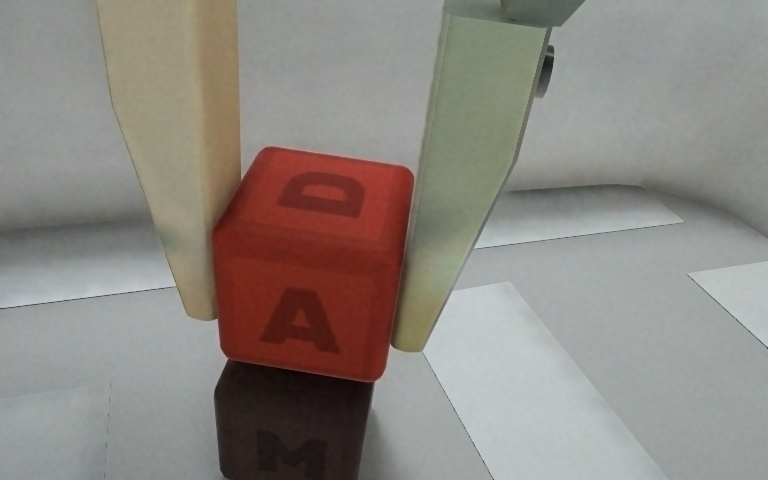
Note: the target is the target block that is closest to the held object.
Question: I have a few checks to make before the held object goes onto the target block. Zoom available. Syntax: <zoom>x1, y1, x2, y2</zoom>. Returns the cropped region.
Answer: <zoom>110, 120, 470, 480</zoom>
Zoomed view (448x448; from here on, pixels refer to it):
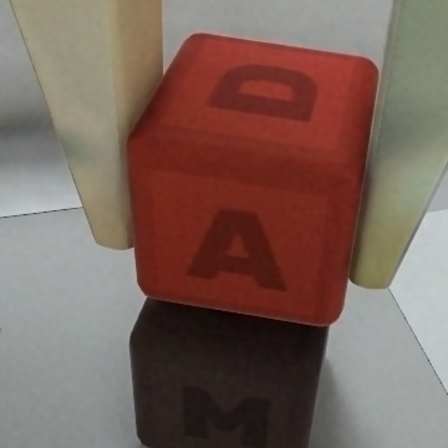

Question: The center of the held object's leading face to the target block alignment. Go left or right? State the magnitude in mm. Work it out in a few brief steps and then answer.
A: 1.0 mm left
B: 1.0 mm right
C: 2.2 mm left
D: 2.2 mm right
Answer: Lower end at (257, 248), target block at (243, 283)
Gap along the axis ≈ 9.0 mm
Pushed straight on, it lands at (254, 282)
Its miss has a component of 11.6 px right
Scale that way ≈ 5.34 px/mm
Offset = 11.6 / 5.34 = 2.2 mm
=> C

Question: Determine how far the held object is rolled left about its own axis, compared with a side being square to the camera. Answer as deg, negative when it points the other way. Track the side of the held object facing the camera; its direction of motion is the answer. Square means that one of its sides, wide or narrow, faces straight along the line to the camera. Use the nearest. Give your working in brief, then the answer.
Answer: Across its lower end, its midline runs from (168, 233) to (346, 262)
Square to the camera, that would run from (164, 244) to (347, 251)
So it's rolled about 10° left
=> 10

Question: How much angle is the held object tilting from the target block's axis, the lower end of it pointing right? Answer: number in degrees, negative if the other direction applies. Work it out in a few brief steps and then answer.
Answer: Lower end at (257, 248)
30 mm back along its center line: (263, 113)
If it were straight, that would be at (265, 110)
The difference has a component of 1.6 px left
At about 6.38 px/mm, that's 1.6 / 6.38 = 0.3 mm
Its tail end leans asin(0.3 / 30) = 1° that way, so its lower end points right
=> 1
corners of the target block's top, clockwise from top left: (183, 214), (338, 239), (315, 367), (129, 335)
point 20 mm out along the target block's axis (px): (247, 202)
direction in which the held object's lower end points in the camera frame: [-0.10, 0.79, 0.61]
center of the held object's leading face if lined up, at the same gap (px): (245, 248)
